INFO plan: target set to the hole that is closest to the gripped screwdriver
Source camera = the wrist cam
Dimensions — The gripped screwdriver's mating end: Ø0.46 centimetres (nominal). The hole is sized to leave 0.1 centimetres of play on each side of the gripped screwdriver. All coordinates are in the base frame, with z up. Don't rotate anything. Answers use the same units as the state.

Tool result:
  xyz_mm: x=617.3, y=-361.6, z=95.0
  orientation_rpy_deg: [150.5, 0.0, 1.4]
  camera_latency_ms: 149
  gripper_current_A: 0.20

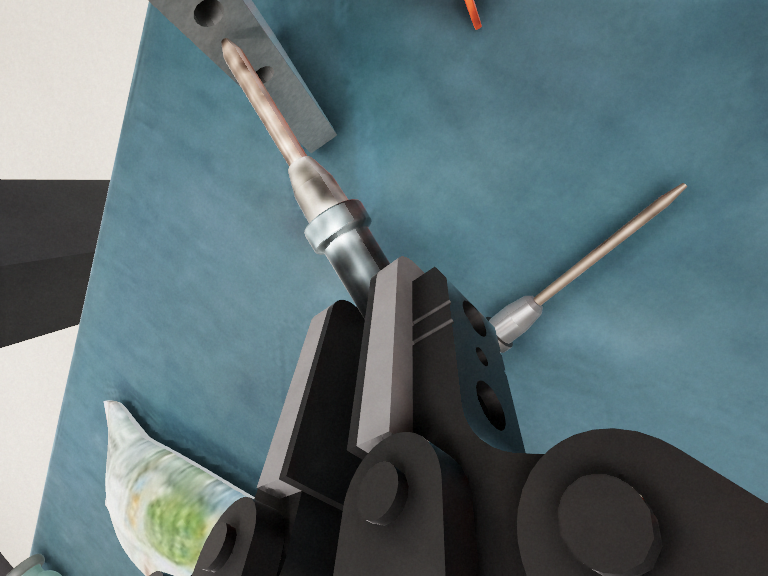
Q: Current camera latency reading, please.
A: 149 ms
